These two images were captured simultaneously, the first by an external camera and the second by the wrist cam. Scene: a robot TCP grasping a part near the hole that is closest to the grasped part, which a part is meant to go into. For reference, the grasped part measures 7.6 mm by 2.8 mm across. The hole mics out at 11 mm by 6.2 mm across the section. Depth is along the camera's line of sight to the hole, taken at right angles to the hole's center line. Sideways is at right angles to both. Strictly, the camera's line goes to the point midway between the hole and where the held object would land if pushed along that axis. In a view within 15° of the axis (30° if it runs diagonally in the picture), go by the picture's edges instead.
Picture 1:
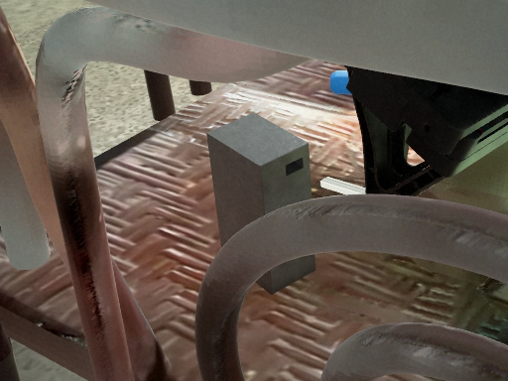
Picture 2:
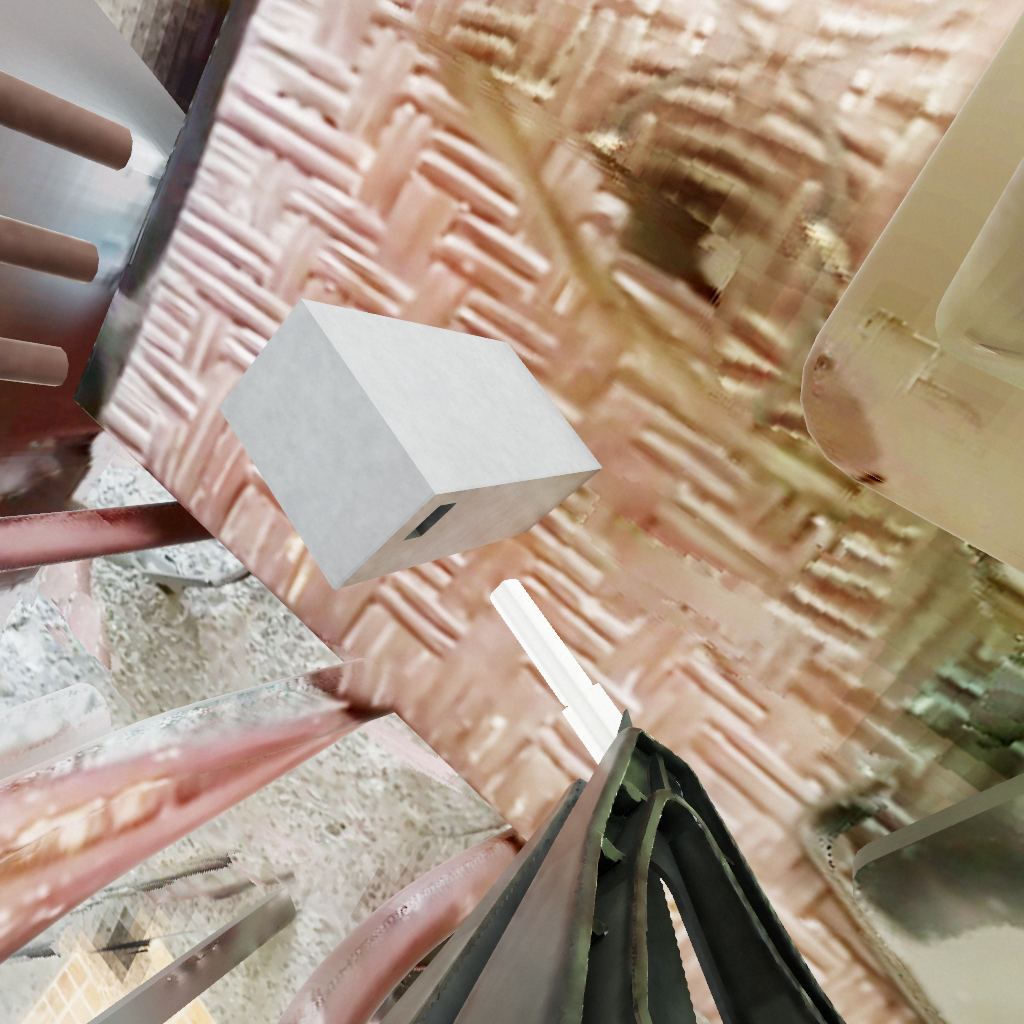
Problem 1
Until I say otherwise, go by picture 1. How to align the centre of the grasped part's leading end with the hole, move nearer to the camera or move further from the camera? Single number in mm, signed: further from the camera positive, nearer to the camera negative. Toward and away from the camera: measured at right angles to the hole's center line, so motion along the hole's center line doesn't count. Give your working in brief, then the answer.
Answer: Picture 1: leading end at x=323, y=181, hole at x=294, y=166
Picture 2: leading end at x=501, y=586, hole at x=430, y=521
Let g be the gap along the axis, d the offset away from picture 1's camera, and s the offset downward in picture 1
s ≈ -1.0 mm
In picture 1 it looks 15.7 mm out along the axis: 0.74 g + 0.68 d = 15.7
In picture 2 it looks 4.1 mm across the axis (right is positive): 0.97 d - 0.23 s = 4.1
Solving: g = 17.6 mm, d = 4.0 mm
Final answer: -4.0

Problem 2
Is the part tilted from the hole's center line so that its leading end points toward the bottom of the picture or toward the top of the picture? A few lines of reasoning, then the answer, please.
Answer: Leading end at x=323, y=181
20 mm back along its center line: x=354, y=191
If it were straight, that would be at x=352, y=198
The difference has a component of 7.6 px toward the top of the picture
At about 2.17 px/mm, that's 7.6 / 2.17 = 3.5 mm
Its tail end leans asin(3.5 / 20) = 10° that way, so its leading end points toward the bottom of the picture
Final answer: down

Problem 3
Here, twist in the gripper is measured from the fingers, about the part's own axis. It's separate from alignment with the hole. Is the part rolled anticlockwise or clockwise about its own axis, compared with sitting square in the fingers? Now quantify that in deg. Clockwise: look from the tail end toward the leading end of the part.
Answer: 1° anticlockwise

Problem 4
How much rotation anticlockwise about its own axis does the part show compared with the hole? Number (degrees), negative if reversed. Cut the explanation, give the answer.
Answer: 1

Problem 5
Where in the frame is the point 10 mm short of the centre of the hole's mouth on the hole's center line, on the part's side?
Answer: x=307, y=174

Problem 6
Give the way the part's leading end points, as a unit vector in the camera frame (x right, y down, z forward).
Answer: [-0.66, -0.23, 0.72]

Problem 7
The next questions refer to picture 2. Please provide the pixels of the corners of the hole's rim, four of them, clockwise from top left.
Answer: x=402, y=540, x=439, y=505, x=457, y=502, x=421, y=536

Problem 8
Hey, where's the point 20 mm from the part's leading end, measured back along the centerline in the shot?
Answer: x=566, y=678

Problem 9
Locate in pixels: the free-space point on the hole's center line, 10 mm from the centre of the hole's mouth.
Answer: x=459, y=565

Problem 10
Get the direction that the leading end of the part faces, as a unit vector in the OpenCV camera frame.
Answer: [-0.56, -0.74, 0.37]

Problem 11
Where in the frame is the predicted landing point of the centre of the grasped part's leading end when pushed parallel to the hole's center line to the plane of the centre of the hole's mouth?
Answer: x=448, y=509

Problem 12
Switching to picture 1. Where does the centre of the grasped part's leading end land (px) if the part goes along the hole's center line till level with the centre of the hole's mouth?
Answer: x=300, y=167
